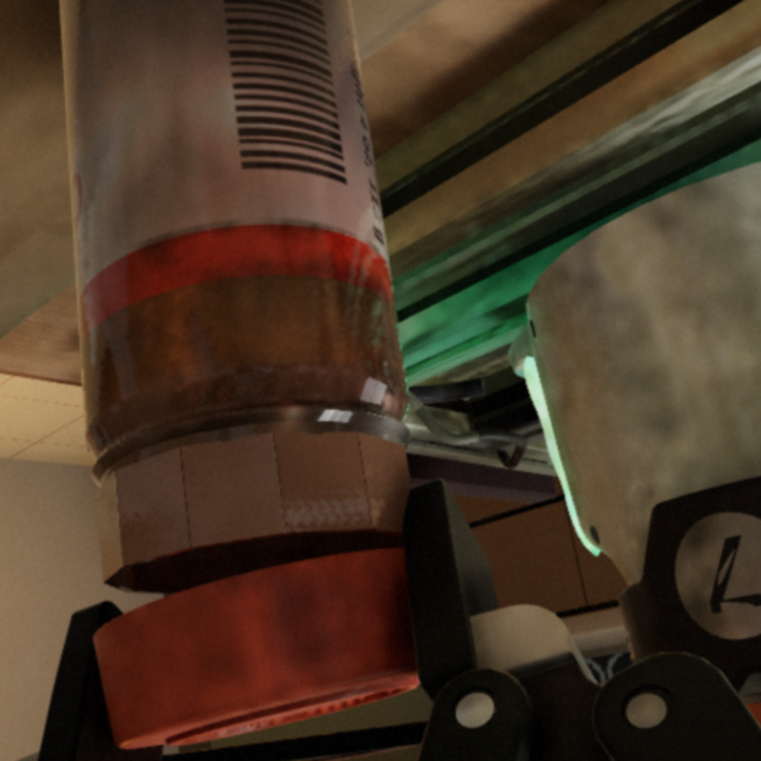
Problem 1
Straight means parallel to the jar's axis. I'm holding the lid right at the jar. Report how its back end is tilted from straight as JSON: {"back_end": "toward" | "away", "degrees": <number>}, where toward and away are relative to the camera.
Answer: {"back_end": "toward", "degrees": 1.6}
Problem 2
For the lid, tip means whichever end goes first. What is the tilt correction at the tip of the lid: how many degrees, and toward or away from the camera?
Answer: 1.6° toward the camera
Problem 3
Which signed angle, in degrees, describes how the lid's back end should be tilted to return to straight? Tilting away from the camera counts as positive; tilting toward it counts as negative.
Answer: +1.6°
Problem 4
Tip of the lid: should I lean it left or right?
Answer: Right.
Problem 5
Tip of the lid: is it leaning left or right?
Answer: Left.
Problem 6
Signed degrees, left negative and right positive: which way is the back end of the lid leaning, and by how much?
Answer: +6.0°
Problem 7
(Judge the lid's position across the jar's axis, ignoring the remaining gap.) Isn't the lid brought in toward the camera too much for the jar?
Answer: No
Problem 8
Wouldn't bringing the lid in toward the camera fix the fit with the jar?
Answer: Yes
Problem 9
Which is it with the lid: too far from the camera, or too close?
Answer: Too far from the camera, 4 mm.
